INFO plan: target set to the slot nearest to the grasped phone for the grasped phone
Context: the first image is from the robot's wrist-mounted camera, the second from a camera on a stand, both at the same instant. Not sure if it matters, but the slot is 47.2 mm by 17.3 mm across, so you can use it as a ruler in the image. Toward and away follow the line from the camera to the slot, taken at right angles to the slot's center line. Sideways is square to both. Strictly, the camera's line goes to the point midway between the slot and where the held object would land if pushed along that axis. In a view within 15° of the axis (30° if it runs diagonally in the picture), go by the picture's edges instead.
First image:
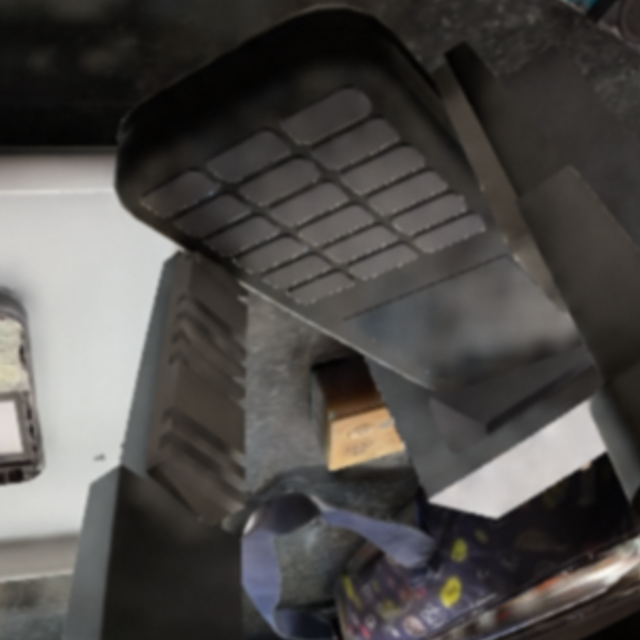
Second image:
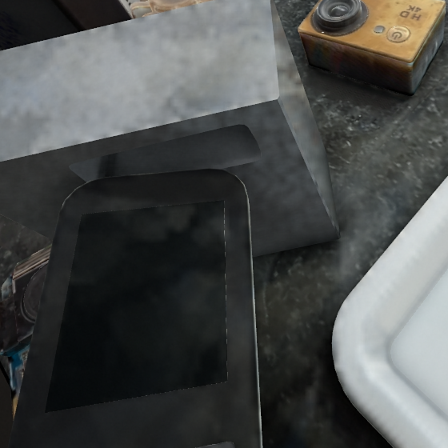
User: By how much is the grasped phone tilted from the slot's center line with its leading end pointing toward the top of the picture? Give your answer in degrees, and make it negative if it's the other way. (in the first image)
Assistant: 0
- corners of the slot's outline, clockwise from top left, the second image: (61, 163), (245, 122), (266, 158), (103, 194)
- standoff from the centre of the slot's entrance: 0.0027 m

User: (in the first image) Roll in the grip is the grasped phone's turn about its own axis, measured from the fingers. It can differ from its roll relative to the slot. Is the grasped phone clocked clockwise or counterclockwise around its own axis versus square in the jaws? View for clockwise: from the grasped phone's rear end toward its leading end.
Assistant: clockwise
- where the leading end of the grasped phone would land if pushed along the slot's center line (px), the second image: (164, 174)

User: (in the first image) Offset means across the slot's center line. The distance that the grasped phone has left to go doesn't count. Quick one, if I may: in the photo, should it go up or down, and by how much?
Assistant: Down, 7.0 mm

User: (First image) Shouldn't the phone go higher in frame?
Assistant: No
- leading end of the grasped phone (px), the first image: (520, 341)
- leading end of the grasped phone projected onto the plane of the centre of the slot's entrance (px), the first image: (525, 344)
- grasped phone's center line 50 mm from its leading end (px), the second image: (148, 398)
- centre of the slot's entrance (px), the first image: (521, 374)

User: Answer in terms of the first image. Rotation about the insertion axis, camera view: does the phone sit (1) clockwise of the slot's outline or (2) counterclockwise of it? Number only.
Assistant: 1
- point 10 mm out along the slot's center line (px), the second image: (165, 194)
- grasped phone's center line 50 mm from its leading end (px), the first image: (415, 257)
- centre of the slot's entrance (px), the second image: (168, 160)
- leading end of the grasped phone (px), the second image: (164, 183)
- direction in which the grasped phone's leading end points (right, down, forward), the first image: [0.43, 0.44, 0.79]
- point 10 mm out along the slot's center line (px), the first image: (505, 362)
